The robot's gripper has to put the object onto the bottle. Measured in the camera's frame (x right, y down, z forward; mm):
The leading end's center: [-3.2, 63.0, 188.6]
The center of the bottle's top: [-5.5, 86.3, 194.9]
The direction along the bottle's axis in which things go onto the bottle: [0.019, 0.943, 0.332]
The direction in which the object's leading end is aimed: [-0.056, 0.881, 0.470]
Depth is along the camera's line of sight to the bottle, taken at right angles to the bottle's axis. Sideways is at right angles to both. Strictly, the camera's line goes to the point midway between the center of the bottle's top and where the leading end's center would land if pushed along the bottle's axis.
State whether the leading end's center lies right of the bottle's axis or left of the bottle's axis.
Right
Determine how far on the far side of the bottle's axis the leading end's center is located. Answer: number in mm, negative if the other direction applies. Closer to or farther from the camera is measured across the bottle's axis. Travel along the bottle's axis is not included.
2
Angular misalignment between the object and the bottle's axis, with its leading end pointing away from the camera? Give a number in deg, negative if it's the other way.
9
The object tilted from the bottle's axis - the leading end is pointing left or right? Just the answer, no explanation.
Left
